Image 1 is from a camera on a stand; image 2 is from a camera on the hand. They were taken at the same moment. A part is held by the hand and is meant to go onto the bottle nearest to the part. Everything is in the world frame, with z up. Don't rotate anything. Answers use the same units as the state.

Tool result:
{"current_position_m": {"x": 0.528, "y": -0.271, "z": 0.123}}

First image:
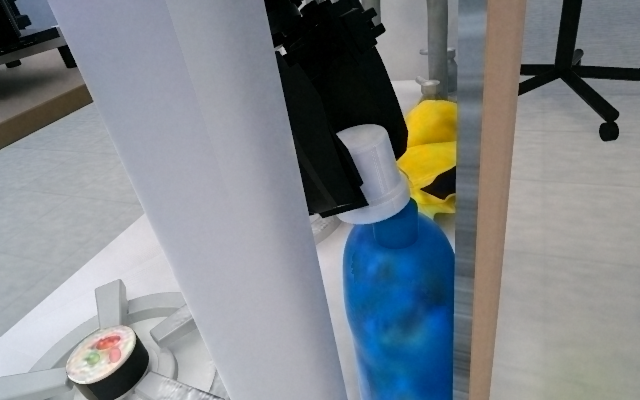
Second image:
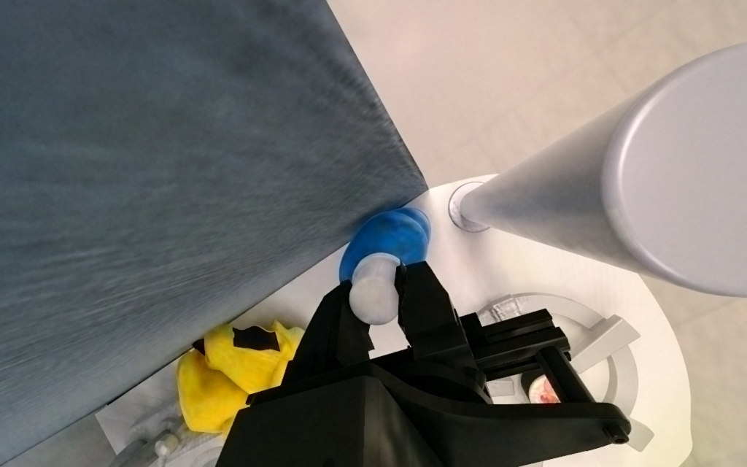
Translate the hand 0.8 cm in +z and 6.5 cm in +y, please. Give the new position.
{"x": 0.528, "y": -0.206, "z": 0.131}
